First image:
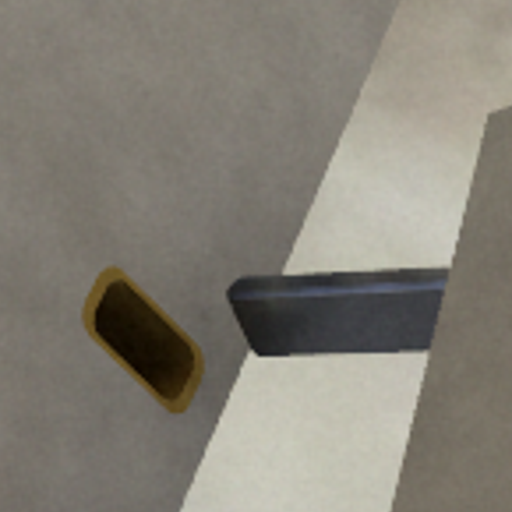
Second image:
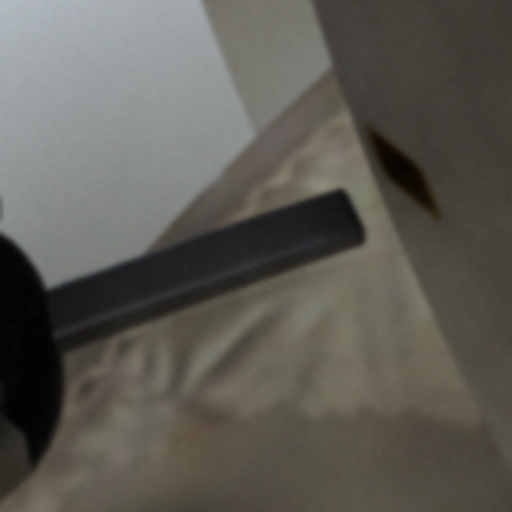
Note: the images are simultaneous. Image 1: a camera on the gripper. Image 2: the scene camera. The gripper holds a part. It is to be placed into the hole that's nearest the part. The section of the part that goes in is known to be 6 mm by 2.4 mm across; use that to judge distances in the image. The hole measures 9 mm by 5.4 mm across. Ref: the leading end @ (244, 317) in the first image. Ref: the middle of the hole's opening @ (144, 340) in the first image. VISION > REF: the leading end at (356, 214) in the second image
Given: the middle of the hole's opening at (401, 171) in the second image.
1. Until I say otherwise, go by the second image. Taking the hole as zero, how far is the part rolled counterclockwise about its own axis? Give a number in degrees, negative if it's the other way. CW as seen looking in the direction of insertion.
-13
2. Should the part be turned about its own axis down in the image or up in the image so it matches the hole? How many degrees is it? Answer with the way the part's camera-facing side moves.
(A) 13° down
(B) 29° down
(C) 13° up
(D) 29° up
C
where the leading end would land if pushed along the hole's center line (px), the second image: (393, 189)
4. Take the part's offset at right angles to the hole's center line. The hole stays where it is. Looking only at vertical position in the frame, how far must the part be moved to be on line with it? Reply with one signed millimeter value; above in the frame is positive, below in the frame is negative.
+0.9 mm
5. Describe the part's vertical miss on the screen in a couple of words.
Too far down
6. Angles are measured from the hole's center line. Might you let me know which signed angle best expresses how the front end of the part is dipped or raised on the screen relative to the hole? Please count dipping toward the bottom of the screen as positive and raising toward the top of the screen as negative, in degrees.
+15°
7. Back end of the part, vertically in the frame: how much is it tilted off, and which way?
15°, up
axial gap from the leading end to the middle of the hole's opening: 4.3 mm
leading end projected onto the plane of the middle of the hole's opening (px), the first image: (200, 335)
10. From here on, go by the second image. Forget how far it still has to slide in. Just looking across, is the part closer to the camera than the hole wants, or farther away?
farther away
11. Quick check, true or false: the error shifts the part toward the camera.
False
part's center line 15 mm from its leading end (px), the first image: (415, 309)
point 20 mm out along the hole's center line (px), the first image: (361, 252)
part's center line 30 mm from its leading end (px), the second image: (54, 322)
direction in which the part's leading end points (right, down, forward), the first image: [-0.88, 0.05, 0.47]
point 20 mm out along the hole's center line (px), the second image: (215, 303)
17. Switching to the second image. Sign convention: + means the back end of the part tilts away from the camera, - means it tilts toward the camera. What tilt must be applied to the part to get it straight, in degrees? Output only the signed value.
-2
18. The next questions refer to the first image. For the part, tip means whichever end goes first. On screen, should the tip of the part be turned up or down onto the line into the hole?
down
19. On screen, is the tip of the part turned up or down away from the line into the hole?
up
